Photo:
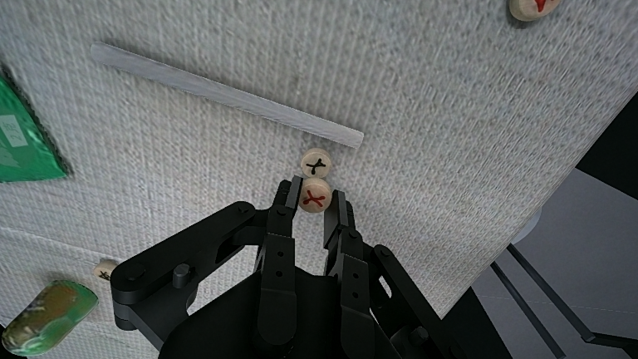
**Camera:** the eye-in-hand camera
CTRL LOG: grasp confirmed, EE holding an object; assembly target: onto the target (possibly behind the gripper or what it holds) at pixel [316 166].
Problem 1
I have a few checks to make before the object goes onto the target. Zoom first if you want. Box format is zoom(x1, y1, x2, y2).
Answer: zoom(270, 120, 370, 220)
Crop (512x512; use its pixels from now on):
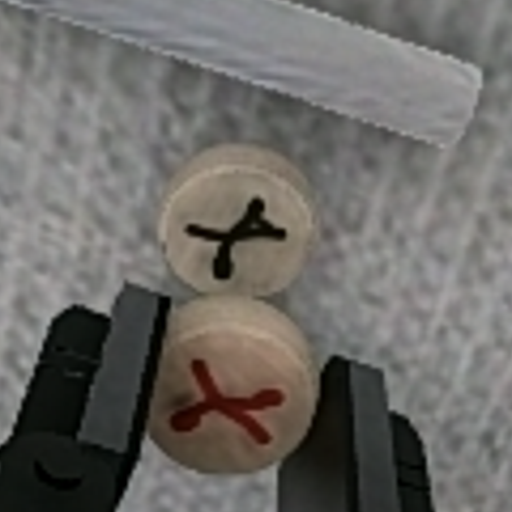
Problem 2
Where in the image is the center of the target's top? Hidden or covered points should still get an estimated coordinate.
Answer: [237, 238]
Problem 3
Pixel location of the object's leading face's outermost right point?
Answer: [311, 373]
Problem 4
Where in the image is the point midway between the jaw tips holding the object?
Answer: [225, 405]
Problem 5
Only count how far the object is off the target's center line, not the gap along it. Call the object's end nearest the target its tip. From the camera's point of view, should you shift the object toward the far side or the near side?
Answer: The near side
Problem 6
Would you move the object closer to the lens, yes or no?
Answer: Yes
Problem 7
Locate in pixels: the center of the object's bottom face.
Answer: [227, 366]
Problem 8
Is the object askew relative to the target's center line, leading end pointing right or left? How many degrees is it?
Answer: Left, 1°
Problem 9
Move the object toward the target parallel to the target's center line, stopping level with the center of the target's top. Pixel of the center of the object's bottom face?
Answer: [234, 286]
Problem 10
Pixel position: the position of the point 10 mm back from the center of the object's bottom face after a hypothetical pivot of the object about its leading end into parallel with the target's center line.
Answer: [223, 407]
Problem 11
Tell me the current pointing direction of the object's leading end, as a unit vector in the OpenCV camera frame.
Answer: [0.00, -0.43, 0.90]
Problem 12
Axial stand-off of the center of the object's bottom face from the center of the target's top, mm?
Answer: 23.2 mm
